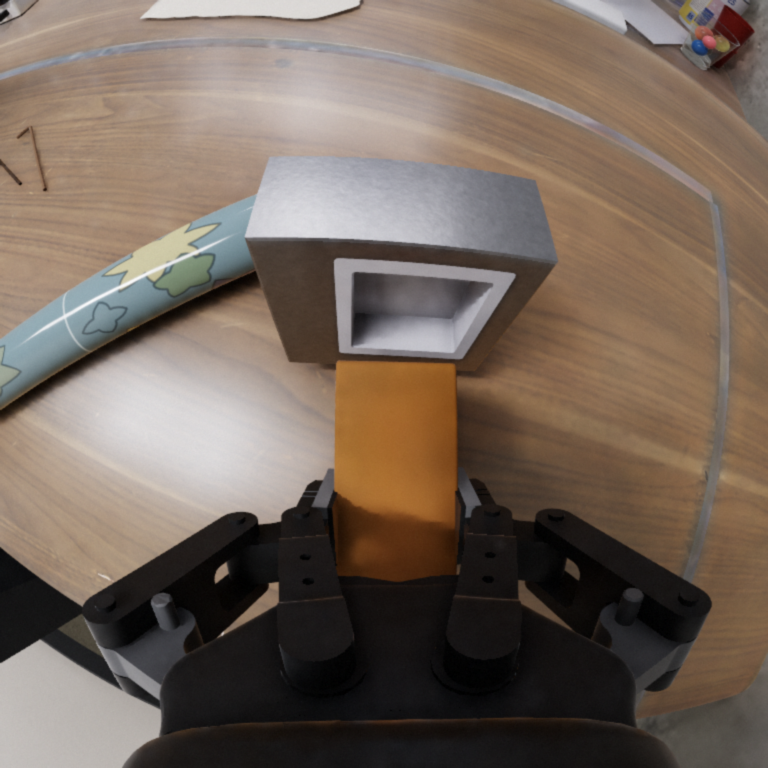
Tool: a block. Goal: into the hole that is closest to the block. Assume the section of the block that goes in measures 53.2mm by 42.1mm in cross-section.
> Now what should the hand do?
Tilt the block's tail end 10° toward the camera, pivoting on its leading end. Turn it 6° clockwise, as seen from its tail end. Move the block 6.5 mm right and 18.6 mm toward the camera. Then guide it straight in.
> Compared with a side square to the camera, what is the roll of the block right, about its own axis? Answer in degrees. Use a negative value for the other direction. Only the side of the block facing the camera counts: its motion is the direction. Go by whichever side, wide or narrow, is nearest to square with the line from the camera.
0
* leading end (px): (395, 374)
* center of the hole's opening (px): (412, 319)
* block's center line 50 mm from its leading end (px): (392, 498)
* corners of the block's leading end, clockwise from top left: (335, 358), (456, 362), (439, 386), (351, 384)
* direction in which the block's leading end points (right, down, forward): [0.03, -0.99, 0.17]
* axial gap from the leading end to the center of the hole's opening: 15.6 mm
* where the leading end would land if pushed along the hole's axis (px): (396, 340)
